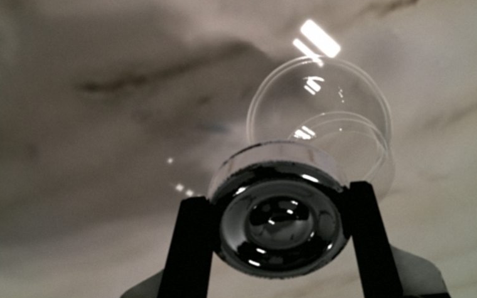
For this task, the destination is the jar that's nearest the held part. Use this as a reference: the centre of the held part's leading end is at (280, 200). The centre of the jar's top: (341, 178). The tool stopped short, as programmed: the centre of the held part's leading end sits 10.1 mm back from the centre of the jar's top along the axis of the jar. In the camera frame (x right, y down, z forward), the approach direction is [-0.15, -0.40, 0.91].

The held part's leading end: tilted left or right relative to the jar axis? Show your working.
Leading end at (280, 200)
10 mm back along its center line: (280, 219)
If it were straight, that would be at (282, 218)
The difference has a component of 2.3 px left
At about 2.9 px/mm, that's 2.3 / 2.9 = 0.8 mm
Its tail end leans asin(0.8 / 10) = 5° that way, so its leading end points right
=> Right

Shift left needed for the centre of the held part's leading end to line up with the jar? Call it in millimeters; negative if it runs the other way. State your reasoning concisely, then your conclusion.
Leading end at (280, 200), jar at (341, 178)
Gap along the axis ≈ 10.1 mm
Pushed straight on, it lands at (277, 185)
Its miss has a component of 62.6 px left
Scale that way ≈ 2.46 px/mm
Offset = 62.6 / 2.46 = 25.4 mm
=> -25.4

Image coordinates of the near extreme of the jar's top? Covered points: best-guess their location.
(329, 128)

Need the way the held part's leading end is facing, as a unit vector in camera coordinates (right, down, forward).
[-0.08, -0.41, 0.91]

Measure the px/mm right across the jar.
2.4

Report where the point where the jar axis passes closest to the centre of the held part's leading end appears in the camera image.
(348, 193)
